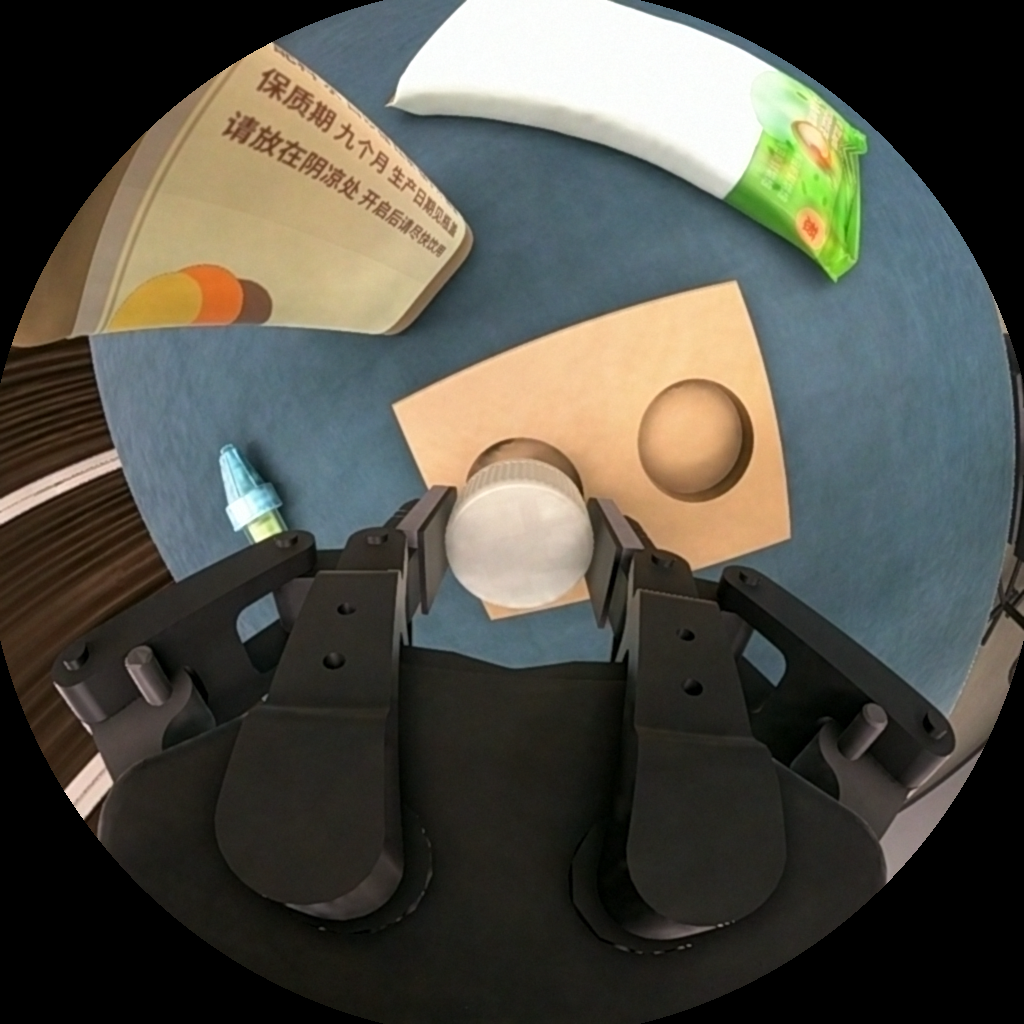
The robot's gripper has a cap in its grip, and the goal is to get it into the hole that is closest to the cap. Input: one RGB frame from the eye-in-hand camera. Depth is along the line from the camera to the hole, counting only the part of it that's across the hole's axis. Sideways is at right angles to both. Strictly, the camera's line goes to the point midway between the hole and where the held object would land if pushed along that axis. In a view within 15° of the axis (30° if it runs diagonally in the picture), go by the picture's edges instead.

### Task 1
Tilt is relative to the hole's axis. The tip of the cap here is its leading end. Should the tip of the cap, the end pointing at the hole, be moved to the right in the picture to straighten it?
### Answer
Yes

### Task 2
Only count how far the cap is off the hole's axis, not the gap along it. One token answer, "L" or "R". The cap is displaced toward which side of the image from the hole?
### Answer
R
